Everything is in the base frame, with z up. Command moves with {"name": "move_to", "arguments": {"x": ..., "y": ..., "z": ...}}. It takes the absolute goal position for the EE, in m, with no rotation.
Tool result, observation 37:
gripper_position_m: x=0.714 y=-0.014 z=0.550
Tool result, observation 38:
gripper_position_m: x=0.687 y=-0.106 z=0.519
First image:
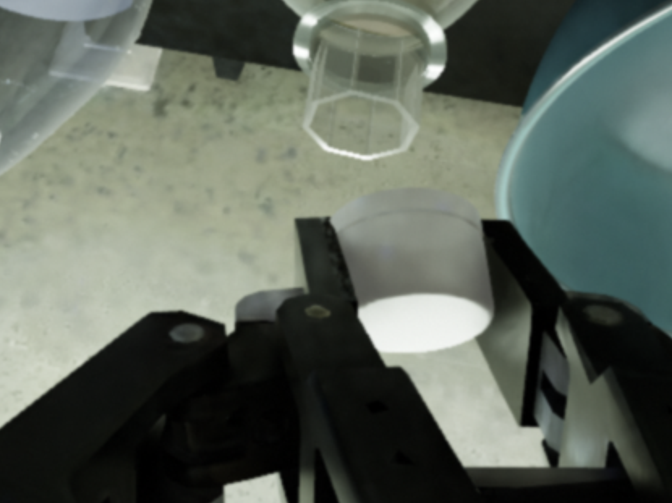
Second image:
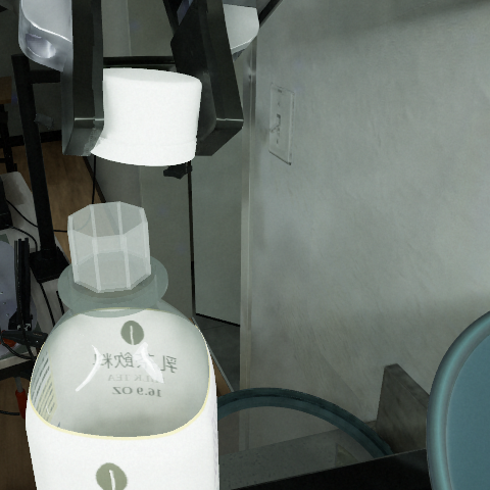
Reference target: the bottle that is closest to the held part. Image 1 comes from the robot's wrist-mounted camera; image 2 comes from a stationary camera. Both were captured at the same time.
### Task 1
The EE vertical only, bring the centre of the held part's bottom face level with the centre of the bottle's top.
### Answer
{"name": "move_to", "arguments": {"x": 0.687, "y": -0.106, "z": 0.499}}
